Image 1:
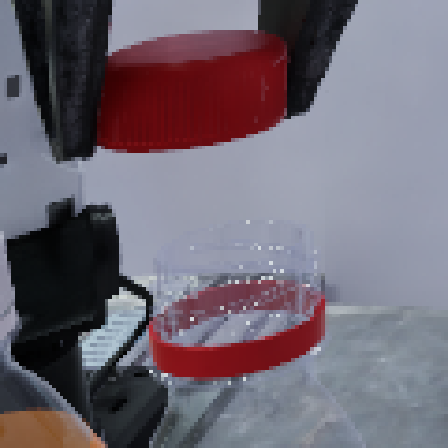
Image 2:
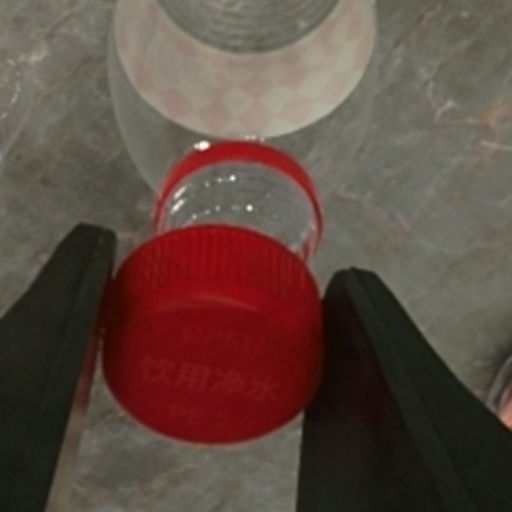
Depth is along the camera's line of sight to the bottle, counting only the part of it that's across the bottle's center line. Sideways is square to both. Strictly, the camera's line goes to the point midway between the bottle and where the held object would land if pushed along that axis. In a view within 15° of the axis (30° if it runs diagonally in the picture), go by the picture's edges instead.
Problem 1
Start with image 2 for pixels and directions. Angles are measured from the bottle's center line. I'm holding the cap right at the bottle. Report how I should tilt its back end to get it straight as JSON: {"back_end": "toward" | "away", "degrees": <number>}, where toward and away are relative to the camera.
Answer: {"back_end": "toward", "degrees": 3}
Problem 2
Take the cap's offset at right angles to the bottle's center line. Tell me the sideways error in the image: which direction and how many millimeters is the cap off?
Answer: Left, 2.9 mm
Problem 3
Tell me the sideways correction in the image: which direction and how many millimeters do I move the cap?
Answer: Right, 2.9 mm
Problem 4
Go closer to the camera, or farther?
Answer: Farther.
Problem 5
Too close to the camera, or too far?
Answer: Too close.
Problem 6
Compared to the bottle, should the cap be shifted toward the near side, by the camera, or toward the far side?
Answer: Toward the far side, 7.6 mm.
